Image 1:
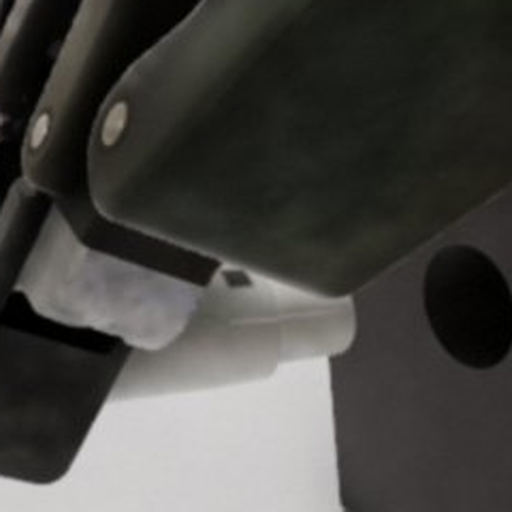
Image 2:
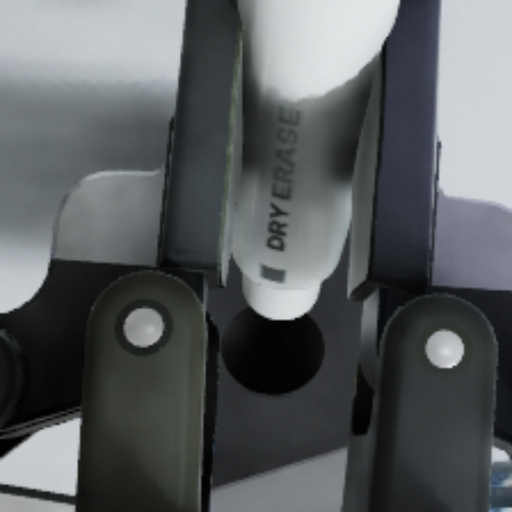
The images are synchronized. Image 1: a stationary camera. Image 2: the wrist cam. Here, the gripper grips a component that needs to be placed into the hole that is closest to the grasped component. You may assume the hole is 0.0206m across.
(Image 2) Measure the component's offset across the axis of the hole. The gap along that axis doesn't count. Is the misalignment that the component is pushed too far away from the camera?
No
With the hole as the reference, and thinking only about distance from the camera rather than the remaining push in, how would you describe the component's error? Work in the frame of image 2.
Closer to the camera than the target
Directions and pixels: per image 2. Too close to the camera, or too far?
Too close.
